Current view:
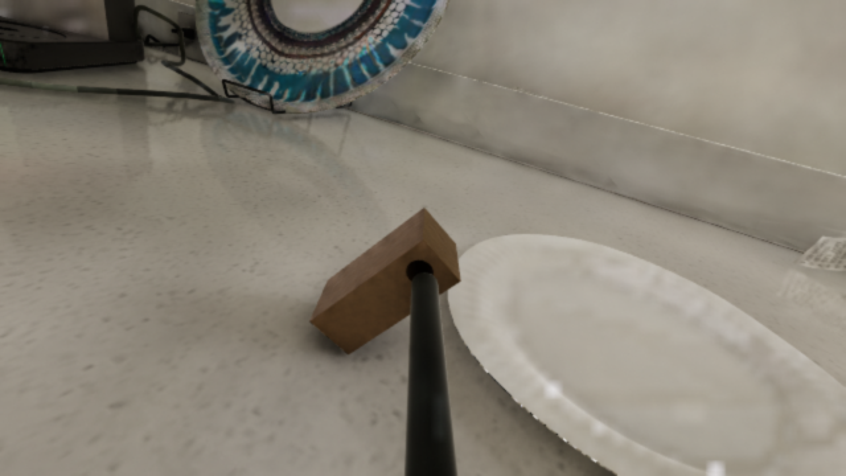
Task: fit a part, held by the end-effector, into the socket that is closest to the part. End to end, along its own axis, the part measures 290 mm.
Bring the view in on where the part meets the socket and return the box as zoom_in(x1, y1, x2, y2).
zoom_in(380, 220, 520, 360)
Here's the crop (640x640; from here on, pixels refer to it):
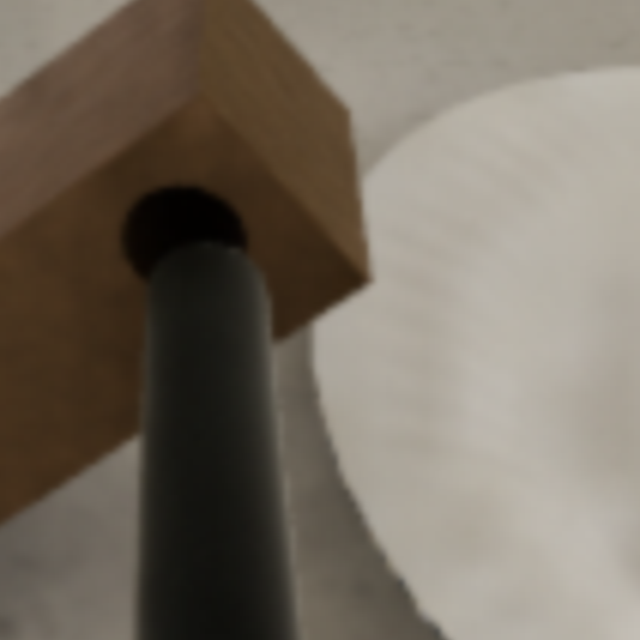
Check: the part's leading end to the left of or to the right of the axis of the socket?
Right
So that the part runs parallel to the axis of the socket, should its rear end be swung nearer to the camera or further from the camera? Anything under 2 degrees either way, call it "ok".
Further
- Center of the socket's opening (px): (184, 240)
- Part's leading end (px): (207, 295)
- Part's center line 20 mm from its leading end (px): (208, 423)
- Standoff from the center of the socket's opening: 10 mm
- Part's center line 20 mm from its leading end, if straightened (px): (203, 450)
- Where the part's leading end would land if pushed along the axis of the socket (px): (208, 234)
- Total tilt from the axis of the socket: 7 degrees
